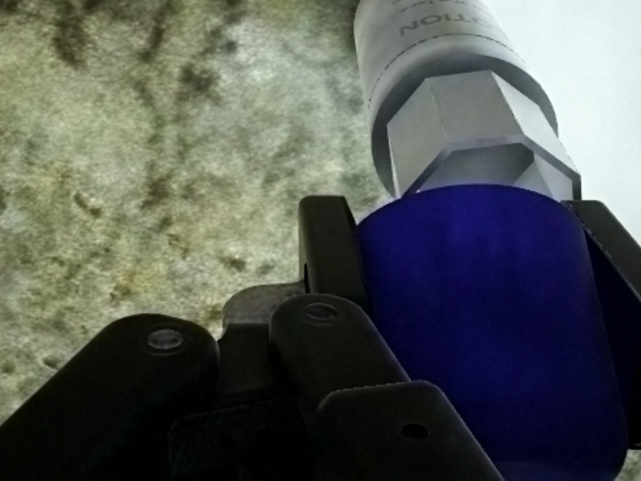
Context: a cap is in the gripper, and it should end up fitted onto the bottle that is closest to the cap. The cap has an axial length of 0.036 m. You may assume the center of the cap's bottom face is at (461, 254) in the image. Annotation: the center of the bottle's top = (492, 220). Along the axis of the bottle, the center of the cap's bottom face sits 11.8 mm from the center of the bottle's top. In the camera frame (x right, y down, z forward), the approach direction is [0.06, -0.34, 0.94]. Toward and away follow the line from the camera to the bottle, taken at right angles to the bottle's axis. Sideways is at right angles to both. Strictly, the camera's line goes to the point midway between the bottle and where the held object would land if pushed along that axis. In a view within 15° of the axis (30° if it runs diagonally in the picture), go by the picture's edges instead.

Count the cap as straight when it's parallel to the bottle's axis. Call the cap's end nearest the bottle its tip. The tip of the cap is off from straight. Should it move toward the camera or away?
away
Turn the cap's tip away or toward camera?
away
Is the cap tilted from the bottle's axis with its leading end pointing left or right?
right
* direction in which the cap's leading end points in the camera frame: [0.02, -0.76, 0.65]
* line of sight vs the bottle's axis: 28 degrees
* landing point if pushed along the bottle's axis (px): (450, 220)
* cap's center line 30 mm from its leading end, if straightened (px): (496, 369)
